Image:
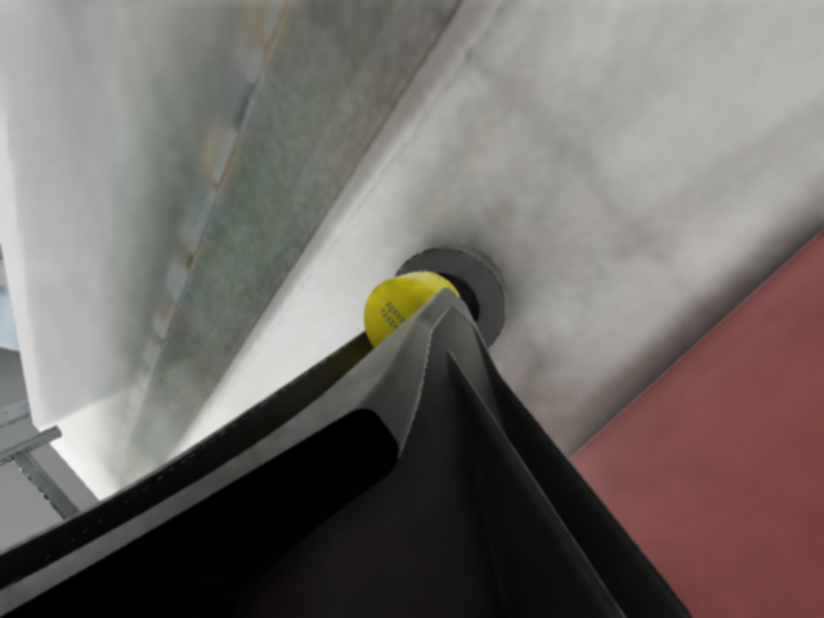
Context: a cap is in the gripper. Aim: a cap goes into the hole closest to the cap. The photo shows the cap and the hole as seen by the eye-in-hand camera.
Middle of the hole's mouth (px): [442, 308]
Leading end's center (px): [424, 312]
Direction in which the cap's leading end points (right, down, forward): [0.44, -0.22, 0.87]
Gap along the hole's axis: 24.5 mm
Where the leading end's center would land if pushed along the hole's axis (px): [441, 294]

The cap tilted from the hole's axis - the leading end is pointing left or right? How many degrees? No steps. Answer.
Right, 4 deg

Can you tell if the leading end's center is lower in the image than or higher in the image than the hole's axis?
Higher

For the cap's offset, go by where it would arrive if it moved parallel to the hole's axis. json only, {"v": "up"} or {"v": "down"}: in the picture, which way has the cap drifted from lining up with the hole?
{"v": "up"}
